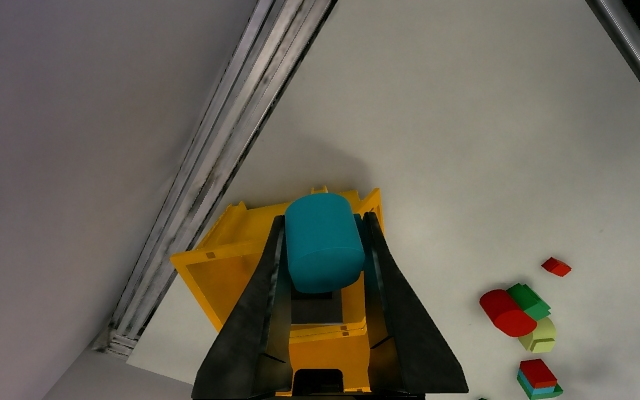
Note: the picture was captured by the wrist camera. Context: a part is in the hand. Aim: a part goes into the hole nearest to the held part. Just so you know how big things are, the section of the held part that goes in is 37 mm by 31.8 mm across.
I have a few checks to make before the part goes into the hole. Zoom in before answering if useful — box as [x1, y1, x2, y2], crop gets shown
[230, 180, 390, 340]
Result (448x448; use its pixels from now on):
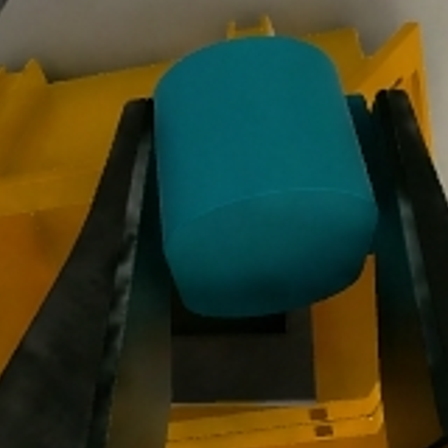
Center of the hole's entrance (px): (222, 275)
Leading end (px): (262, 248)
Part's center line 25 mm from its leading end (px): (260, 205)
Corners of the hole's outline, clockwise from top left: (163, 223), (283, 220), (287, 333), (157, 335)
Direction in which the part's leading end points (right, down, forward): [0.03, 0.60, 0.80]
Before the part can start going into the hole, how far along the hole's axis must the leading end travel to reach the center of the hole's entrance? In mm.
Can't tell exactly when looking along the axis: about 46 to 71 mm. A look from the side would help.
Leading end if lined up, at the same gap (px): (202, 213)
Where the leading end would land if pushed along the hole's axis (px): (268, 303)
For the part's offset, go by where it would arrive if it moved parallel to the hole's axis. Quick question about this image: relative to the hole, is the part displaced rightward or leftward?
It's displaced rightward.
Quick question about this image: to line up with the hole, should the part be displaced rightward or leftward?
It should be displaced leftward.
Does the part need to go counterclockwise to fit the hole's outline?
No
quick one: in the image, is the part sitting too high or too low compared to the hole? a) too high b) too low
b
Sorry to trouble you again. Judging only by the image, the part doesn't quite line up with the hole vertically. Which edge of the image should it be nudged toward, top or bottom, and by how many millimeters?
Top, 9 mm
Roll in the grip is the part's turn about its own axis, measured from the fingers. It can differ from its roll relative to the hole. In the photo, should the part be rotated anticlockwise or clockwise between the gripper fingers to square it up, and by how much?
It should be rotated 8.7° clockwise between the fingers.
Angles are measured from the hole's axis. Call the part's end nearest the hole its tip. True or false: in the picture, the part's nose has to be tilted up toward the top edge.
True
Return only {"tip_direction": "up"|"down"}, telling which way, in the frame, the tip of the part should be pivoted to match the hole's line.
{"tip_direction": "up"}
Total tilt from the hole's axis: 5.8°
